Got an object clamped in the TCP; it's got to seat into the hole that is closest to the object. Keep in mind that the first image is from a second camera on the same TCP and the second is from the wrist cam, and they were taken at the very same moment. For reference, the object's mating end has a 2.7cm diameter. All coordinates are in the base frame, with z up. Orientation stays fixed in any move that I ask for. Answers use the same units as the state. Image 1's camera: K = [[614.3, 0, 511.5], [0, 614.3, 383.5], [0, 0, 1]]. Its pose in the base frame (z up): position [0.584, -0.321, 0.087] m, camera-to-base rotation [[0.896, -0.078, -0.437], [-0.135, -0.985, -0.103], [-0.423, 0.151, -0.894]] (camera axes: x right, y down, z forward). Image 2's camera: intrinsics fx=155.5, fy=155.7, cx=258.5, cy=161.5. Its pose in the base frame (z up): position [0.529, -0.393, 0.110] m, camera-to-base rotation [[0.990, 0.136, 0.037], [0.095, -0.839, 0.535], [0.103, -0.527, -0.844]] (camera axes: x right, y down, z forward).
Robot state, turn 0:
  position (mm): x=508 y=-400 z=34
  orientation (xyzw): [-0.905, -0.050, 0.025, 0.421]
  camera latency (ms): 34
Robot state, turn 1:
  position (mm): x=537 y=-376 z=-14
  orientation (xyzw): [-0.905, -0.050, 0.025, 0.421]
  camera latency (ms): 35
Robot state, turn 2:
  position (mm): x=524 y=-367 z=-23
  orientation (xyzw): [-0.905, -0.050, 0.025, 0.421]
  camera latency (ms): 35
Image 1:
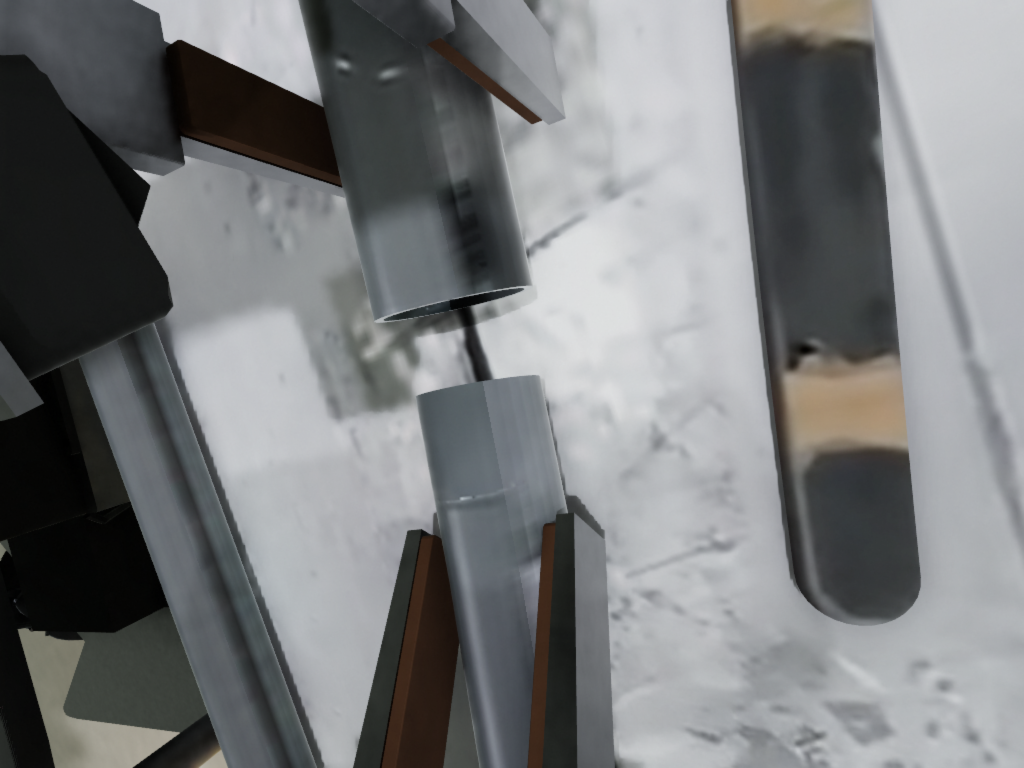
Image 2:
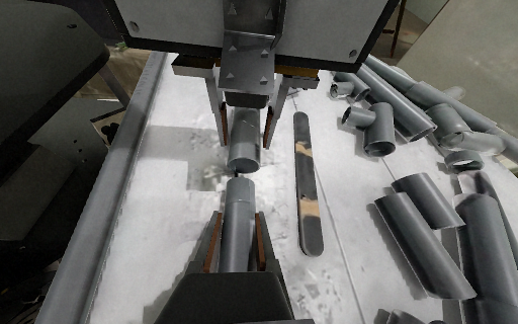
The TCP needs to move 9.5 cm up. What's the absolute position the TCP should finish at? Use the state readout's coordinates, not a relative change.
x=524 y=-367 z=72
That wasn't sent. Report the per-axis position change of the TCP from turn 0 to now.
x=16 y=33 z=-57
